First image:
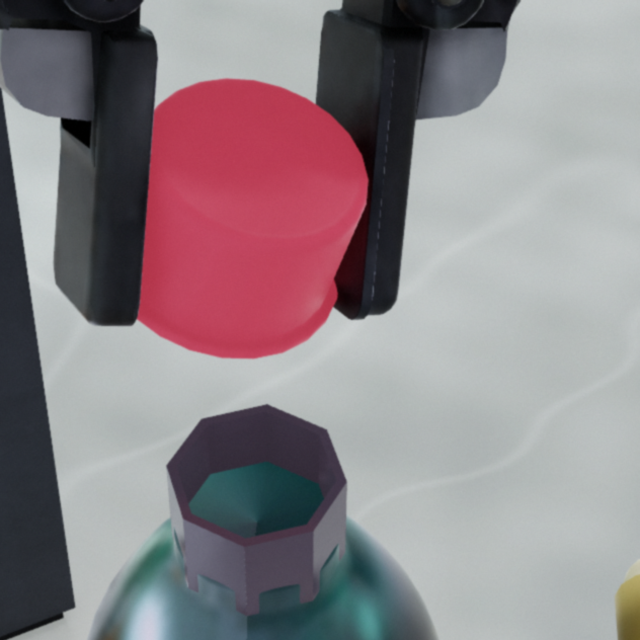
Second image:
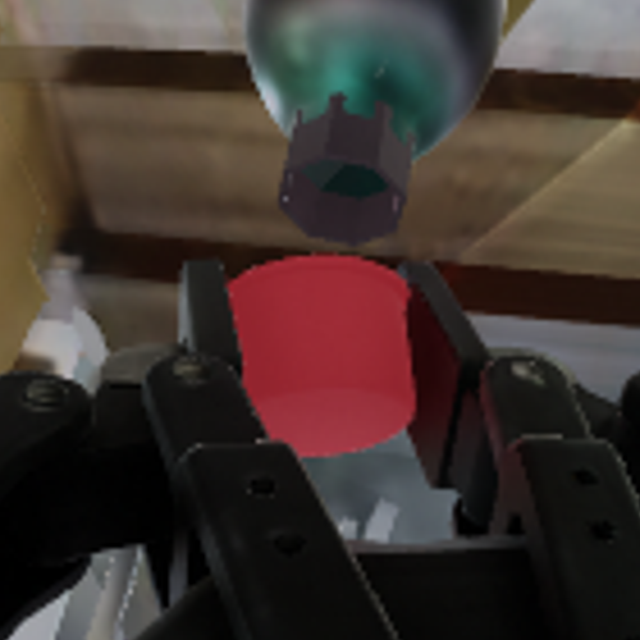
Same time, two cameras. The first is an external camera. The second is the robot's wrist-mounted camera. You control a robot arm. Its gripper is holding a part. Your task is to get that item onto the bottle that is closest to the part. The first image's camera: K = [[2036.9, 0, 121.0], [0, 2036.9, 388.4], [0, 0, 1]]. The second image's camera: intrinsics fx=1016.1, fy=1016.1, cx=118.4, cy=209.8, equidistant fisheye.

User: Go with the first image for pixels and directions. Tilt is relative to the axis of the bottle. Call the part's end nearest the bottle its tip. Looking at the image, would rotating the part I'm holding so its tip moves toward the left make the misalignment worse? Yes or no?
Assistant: Yes
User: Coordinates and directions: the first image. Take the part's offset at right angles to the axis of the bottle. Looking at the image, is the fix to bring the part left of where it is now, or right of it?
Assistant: The fix is to bring it right.
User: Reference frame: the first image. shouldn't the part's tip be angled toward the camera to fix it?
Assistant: yes
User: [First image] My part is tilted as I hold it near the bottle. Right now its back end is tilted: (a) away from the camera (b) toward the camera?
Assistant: b
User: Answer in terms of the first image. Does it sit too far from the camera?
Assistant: Yes.
